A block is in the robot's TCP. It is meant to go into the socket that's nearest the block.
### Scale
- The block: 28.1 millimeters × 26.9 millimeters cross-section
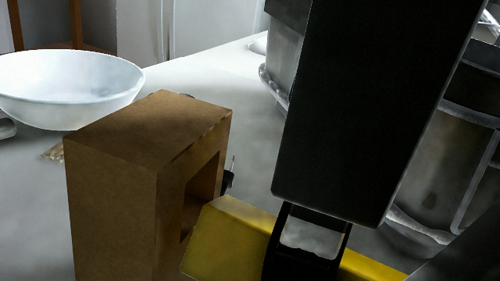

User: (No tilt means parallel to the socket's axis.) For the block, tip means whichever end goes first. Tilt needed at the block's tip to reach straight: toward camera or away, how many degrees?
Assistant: Away, 2°

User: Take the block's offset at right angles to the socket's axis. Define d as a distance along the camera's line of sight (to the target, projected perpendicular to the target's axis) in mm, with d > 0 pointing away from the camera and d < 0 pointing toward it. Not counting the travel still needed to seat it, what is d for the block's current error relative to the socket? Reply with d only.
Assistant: -4

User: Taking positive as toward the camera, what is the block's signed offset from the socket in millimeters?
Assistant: +4 mm

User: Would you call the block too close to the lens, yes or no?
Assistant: Yes

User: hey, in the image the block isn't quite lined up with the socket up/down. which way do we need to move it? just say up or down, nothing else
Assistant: up

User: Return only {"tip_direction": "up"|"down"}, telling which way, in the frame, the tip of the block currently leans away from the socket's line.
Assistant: {"tip_direction": "up"}

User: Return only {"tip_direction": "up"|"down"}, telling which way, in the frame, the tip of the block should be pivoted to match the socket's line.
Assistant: {"tip_direction": "down"}
